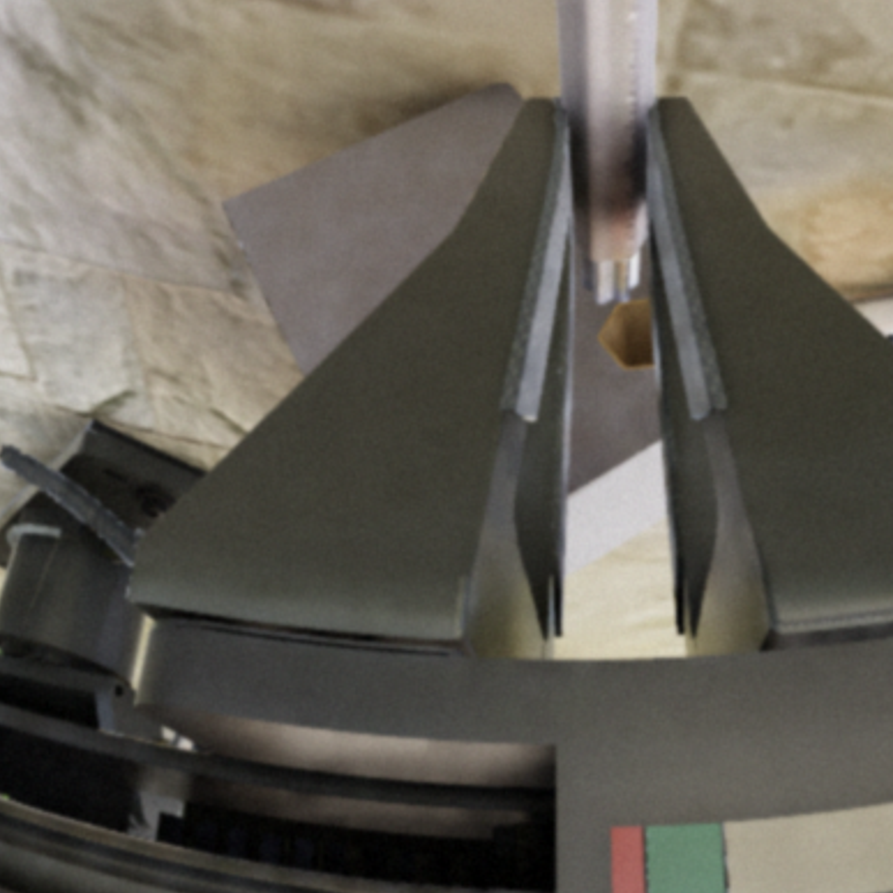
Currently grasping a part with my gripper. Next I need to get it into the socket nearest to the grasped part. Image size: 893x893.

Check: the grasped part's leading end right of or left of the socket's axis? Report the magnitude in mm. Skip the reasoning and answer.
5 mm left
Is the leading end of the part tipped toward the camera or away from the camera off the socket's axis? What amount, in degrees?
5° away
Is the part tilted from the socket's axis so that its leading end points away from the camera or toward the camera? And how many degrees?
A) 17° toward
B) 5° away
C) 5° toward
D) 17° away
B
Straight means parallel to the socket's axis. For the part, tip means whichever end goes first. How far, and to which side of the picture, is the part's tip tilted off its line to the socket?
3° to the left
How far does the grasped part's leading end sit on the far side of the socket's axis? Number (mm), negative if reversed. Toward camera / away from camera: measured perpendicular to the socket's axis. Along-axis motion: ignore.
-6
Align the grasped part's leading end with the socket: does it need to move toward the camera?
no
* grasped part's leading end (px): (610, 284)
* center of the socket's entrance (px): (646, 332)
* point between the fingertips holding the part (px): (608, 135)
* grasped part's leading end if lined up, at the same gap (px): (640, 251)
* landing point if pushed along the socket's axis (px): (619, 364)
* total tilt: 6°
